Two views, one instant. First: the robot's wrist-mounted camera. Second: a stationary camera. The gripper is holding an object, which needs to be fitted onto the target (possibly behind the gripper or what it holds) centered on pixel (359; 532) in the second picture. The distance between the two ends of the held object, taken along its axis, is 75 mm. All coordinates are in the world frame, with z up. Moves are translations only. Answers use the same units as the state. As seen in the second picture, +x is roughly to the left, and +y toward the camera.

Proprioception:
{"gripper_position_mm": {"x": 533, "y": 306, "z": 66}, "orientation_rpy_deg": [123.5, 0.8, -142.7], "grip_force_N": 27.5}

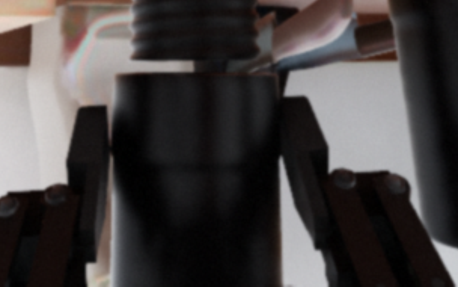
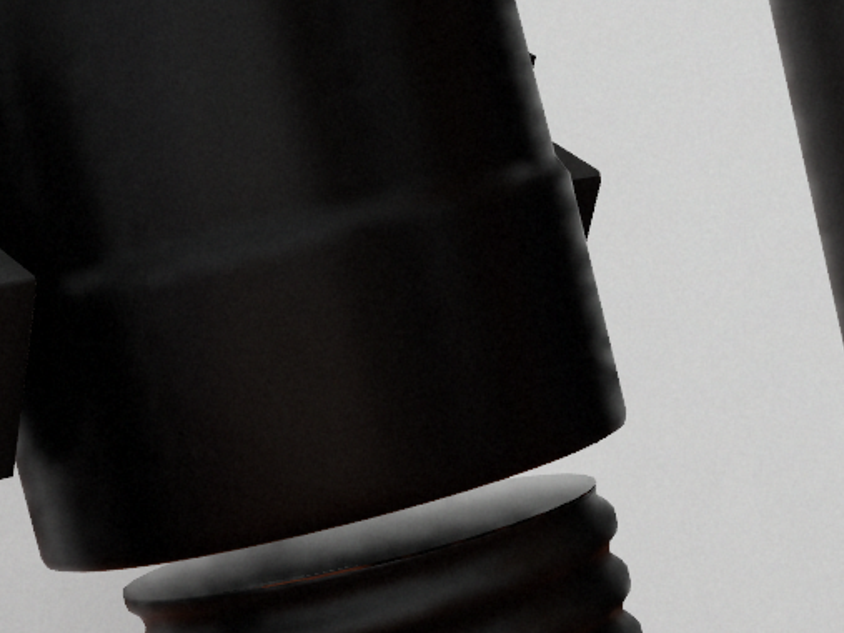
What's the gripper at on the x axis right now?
533
